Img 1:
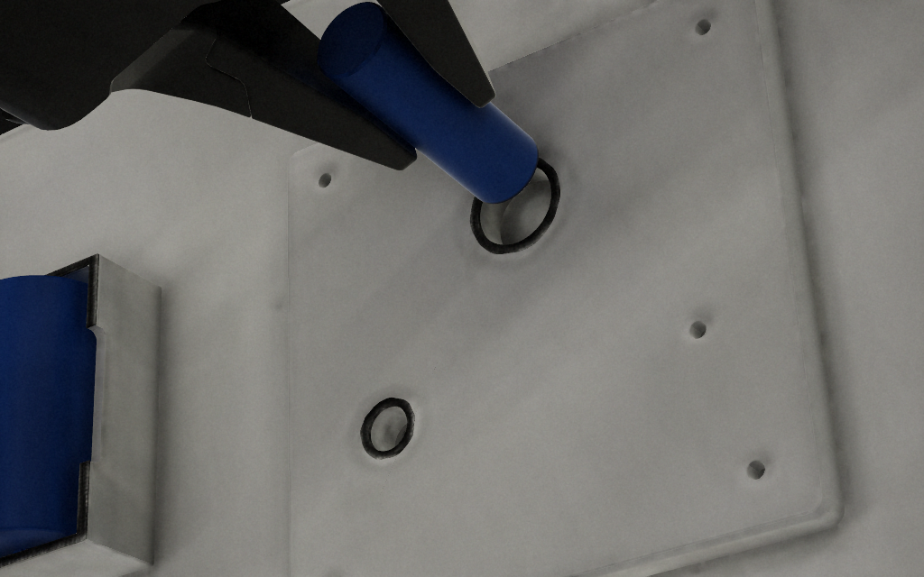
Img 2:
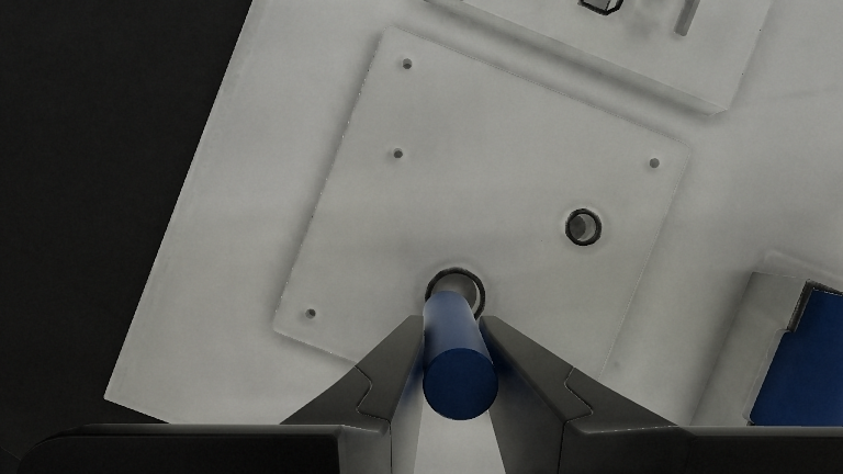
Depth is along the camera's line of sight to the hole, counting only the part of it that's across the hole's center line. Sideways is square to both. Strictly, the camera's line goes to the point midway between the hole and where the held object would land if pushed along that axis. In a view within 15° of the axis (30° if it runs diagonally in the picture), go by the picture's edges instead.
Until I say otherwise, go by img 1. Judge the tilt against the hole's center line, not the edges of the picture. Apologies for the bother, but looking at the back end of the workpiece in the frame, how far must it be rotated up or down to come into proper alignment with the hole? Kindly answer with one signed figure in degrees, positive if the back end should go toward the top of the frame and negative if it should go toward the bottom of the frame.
-3°
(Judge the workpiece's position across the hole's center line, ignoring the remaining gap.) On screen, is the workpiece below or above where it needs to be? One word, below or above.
above
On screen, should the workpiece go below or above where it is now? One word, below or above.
below
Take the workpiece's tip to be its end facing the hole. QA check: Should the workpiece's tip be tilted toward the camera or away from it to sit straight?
The tip should be tilted 4° away from the camera.
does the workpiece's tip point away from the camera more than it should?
no
